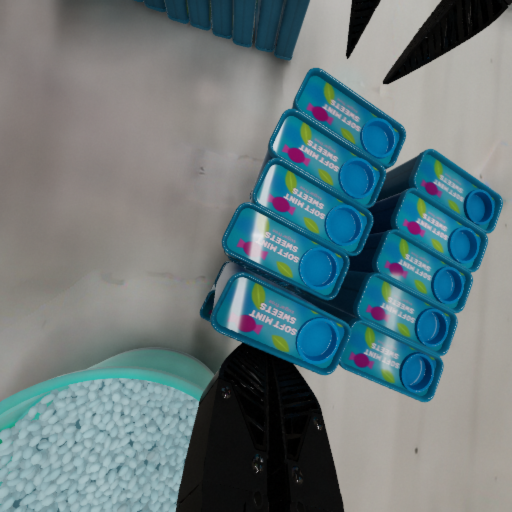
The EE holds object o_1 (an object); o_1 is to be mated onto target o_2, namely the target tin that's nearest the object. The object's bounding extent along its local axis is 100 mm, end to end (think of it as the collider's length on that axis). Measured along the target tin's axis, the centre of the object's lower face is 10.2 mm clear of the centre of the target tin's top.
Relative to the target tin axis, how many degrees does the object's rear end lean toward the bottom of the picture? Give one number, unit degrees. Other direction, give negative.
3
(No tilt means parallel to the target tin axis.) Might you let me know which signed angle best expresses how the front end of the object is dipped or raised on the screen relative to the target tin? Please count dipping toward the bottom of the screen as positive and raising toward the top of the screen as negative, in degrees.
-3°
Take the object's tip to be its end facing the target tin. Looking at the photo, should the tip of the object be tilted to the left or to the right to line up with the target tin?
To the right.
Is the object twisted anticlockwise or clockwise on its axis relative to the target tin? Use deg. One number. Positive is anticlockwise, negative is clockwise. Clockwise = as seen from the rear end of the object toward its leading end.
-1
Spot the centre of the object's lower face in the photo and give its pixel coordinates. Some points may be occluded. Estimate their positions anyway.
(254,289)
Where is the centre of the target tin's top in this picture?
(251,288)
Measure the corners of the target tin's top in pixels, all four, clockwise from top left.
(225,258), (288,289), (276,316), (211,287)
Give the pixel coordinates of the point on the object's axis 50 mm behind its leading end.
(265,302)
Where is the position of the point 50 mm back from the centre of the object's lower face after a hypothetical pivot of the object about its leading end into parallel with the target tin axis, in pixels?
(263,299)
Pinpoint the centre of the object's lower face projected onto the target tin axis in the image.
(252,289)
